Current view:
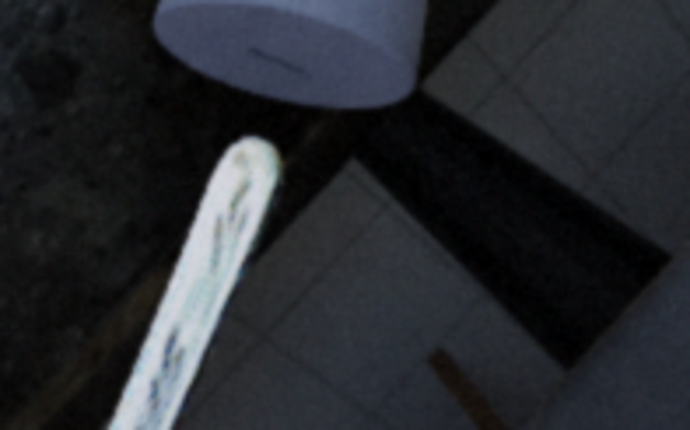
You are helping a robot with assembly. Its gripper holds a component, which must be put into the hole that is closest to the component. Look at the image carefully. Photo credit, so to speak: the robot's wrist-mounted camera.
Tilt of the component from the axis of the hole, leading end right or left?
right

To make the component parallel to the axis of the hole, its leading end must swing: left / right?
left

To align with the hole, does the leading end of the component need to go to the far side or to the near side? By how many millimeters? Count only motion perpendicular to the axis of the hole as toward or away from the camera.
Hard to tell from this view: probably between 9.0 mm to the near side and 4.0 mm to the far side. I'd look again from closer, or from another side.

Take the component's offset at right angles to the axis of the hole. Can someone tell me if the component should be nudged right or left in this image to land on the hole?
It should be nudged left.

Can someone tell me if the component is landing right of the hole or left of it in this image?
It's landing right of it.

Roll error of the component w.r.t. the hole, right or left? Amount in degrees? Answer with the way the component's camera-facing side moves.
5 degrees right

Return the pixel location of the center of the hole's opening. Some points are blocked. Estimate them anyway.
[278, 61]

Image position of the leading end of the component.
[266, 140]

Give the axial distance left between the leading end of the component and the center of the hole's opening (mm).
20.9

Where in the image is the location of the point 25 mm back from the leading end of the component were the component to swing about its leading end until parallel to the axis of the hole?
[243, 243]

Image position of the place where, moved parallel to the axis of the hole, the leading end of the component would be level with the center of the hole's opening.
[284, 63]
